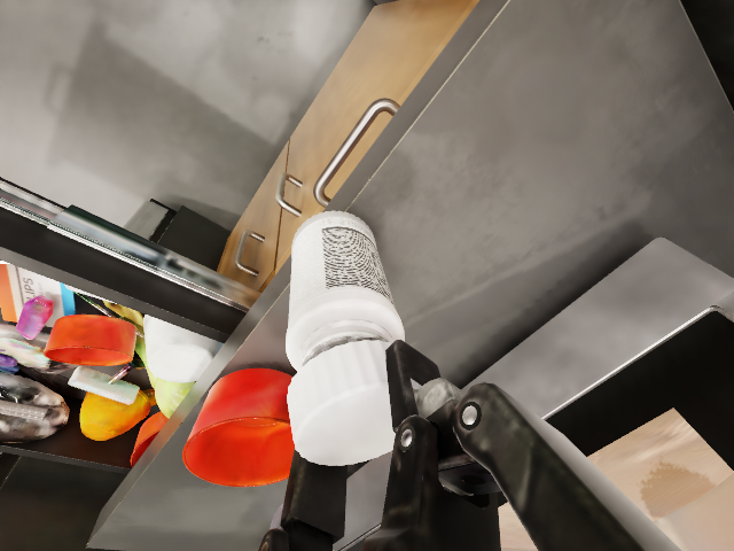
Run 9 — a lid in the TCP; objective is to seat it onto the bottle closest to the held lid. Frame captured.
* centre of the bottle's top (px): (349, 372)
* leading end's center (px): (352, 384)
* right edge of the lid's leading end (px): (413, 368)
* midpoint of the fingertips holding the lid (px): (364, 392)
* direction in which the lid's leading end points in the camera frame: [-0.27, -0.59, 0.76]
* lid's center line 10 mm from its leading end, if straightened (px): (355, 406)
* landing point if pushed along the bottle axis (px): (351, 373)

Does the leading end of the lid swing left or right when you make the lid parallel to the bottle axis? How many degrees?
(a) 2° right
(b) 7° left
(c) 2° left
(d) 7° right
d

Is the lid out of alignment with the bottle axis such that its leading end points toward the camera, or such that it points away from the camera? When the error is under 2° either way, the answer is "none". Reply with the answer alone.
toward

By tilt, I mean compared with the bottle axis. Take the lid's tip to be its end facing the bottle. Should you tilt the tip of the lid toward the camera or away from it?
away

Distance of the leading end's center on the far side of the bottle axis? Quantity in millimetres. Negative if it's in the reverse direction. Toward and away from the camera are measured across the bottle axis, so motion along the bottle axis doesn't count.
+0.4
